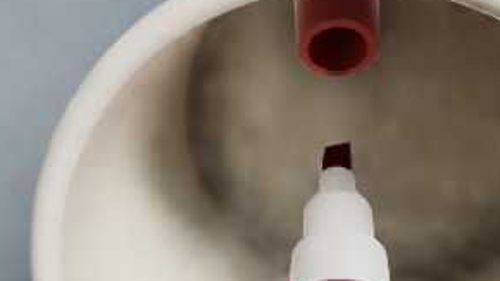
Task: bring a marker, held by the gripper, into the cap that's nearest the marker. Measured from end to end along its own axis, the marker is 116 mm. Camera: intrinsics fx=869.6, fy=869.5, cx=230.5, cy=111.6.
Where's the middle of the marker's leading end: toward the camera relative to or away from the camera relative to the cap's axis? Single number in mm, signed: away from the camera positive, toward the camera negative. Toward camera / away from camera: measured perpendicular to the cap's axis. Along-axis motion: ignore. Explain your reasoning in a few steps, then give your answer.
Leading end at (339, 147), cap at (338, 49)
Gap along the axis ≈ 24.3 mm
Pushed straight in, it lands at (335, 56)
Its miss has a component of 6.5 px away from the camera
Scale that way ≈ 3.54 px/mm
Offset = 6.5 / 3.54 = 1.8 mm
Answer: +1.8

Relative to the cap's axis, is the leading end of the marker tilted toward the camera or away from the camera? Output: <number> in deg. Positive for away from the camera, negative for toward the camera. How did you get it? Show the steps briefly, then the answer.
Leading end at (339, 147)
20 mm back along its center line: (341, 234)
If it were straight, that would be at (342, 237)
The difference has a component of 2.4 px toward the camera
At about 3.33 px/mm, that's 2.4 / 3.33 = 0.7 mm
Its rear end leans asin(0.7 / 20) = 2° that way, so its leading end points away from the camera
Answer: +2

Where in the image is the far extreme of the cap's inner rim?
(338, 71)

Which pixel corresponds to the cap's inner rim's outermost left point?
(307, 51)

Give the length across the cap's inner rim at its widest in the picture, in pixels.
61

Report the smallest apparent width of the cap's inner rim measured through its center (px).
44

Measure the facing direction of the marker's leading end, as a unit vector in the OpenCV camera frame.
[0.06, -0.72, 0.70]

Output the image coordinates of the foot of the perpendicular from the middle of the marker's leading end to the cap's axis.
(341, 140)
